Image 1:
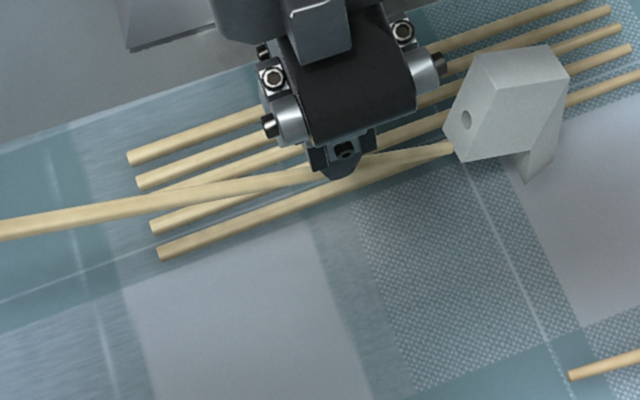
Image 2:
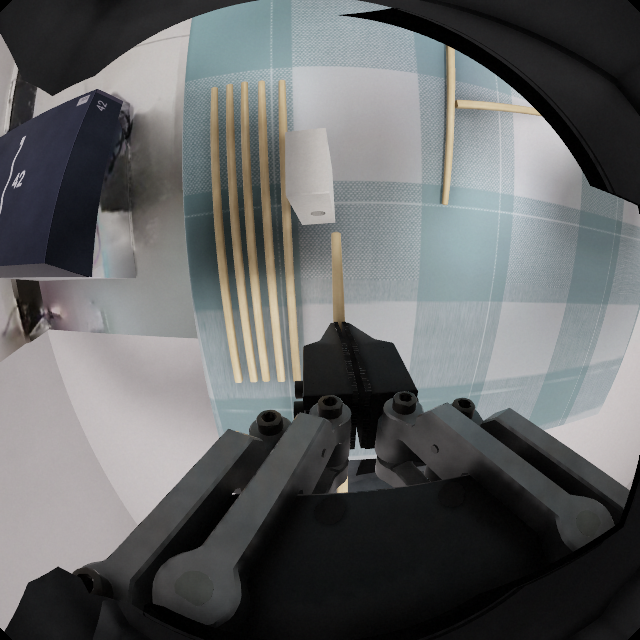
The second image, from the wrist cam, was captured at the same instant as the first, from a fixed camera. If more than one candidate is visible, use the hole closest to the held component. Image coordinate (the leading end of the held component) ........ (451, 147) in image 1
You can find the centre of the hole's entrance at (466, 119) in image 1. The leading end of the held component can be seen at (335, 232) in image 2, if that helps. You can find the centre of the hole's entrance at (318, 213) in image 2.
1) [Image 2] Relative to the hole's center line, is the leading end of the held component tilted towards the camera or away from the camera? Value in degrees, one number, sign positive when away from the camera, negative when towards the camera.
-1
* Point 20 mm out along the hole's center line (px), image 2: (320, 259)
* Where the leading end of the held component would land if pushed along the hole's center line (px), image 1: (471, 143)
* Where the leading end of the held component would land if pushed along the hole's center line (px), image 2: (334, 215)
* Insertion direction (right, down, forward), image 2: [-0.04, -1.00, -0.01]
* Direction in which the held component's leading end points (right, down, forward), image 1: [0.91, -0.18, 0.37]
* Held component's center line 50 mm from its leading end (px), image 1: (315, 172)
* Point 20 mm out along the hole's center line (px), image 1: (414, 128)
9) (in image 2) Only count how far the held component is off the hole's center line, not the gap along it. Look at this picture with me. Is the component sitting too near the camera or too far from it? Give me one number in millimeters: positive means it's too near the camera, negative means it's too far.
-4.0 mm
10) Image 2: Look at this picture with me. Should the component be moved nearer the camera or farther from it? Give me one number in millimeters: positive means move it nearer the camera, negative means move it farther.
+4.0 mm
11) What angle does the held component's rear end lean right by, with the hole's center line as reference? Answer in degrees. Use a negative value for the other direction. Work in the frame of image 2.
-1
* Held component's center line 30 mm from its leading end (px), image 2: (338, 301)
